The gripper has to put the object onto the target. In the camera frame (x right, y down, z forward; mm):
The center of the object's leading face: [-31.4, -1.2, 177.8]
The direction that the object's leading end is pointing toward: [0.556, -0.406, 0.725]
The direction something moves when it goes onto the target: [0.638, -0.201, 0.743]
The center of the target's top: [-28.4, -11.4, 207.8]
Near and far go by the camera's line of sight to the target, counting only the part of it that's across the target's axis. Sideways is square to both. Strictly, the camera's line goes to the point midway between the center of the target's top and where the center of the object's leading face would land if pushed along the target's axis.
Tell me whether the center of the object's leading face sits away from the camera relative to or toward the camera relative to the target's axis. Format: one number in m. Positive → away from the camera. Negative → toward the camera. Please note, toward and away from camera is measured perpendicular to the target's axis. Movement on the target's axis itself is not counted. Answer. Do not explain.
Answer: -0.0164
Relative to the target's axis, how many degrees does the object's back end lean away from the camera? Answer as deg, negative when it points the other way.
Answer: -1
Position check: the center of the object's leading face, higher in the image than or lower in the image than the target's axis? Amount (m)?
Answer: lower, 0.0072 m
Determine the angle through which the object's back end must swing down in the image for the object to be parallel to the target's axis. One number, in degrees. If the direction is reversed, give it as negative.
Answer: -13
